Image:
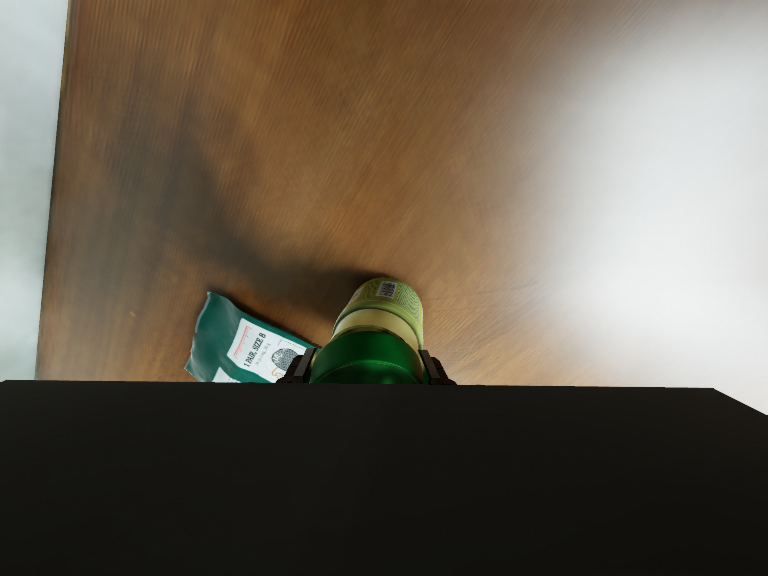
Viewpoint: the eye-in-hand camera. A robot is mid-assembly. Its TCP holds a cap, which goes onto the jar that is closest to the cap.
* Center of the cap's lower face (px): (367, 374)
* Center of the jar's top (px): (370, 364)
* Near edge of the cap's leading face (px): (380, 331)
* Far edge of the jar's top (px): (360, 398)
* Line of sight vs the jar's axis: 41°
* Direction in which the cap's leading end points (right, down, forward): [-0.05, -0.49, 0.87]
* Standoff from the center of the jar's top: 0.009 m
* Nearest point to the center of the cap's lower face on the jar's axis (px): (367, 374)
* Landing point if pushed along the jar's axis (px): (370, 364)
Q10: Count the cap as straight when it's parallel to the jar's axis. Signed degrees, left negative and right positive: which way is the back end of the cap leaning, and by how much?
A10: +12°
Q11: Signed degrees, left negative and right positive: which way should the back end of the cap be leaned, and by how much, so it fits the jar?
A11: -12°
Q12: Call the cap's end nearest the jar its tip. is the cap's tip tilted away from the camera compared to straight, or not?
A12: no
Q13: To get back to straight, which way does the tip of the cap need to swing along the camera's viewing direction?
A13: Away from the camera
